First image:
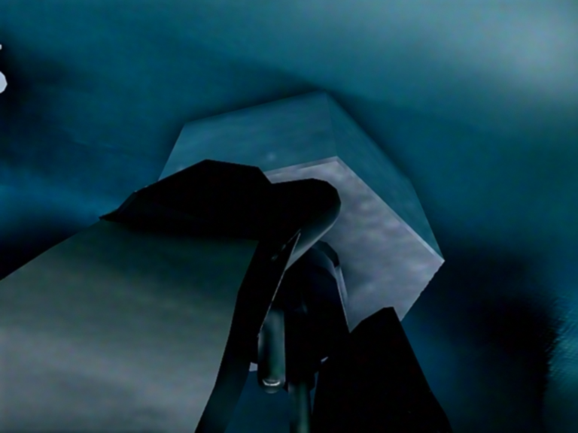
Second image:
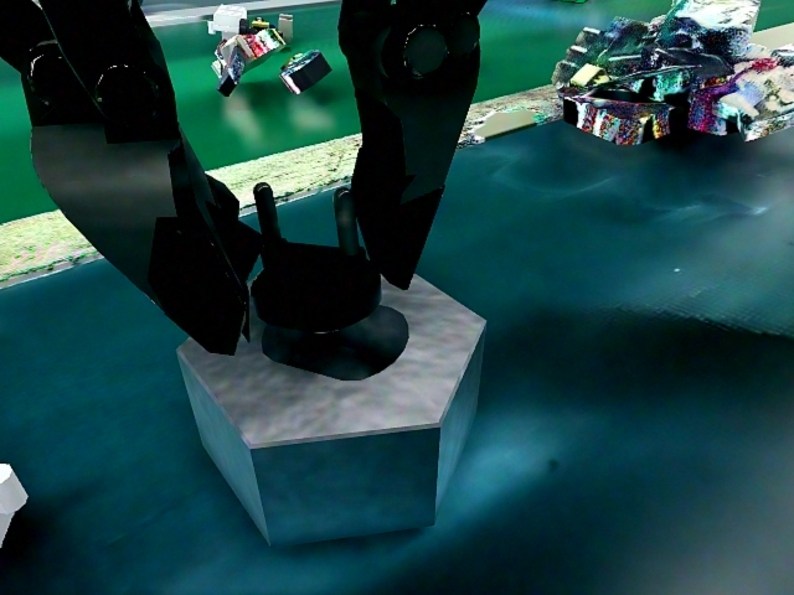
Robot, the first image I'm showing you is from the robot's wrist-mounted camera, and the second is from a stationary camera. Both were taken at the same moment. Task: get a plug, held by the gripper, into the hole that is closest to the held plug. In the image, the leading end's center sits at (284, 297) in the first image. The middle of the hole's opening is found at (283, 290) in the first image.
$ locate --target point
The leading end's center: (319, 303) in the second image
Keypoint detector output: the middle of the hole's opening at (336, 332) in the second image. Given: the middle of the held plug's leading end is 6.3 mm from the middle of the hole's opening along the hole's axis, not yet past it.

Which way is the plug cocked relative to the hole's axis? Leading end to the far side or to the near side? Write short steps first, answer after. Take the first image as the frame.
Leading end at (284, 297)
20 mm back along its center line: (287, 381)
If it were straight, that would be at (283, 389)
The difference has a component of 7.2 px to the near side
At about 3.14 px/mm, that's 7.2 / 3.14 = 2.3 mm
Its back end leans asin(2.3 / 20) = 7° that way, so its leading end points to the far side
Answer: Far side
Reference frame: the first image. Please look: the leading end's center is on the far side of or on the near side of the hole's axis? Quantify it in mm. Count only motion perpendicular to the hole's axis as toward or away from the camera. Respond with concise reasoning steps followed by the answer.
The first image: leading end at (284, 297), hole at (283, 290)
The second image: leading end at (319, 303), hole at (336, 332)
Let g be the gap along the axis, d the offset away from the first image's camera, and s the offset to the right in the first image
s ≈ 0.3 mm
In the first image it looks 1.5 mm out along the axis: 0.75 g + 0.66 d = 1.5
In the second image it looks 7.1 mm out along the axis: 0.78 g - 0.43 d + 0.45 s = 7.1
Solving: g = 6.3 mm, d = -4.8 mm
Answer: 4.8 mm to the near side
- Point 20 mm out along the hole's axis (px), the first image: (282, 370)
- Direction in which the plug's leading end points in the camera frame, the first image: [-0.03, -0.53, 0.85]
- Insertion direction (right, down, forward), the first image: [0.00, -0.62, 0.79]
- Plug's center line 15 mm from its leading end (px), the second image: (309, 243)
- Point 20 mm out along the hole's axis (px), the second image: (330, 258)
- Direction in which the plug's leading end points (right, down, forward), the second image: [0.07, 0.86, 0.50]
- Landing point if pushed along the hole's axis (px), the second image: (321, 324)
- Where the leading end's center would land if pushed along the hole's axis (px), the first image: (285, 275)
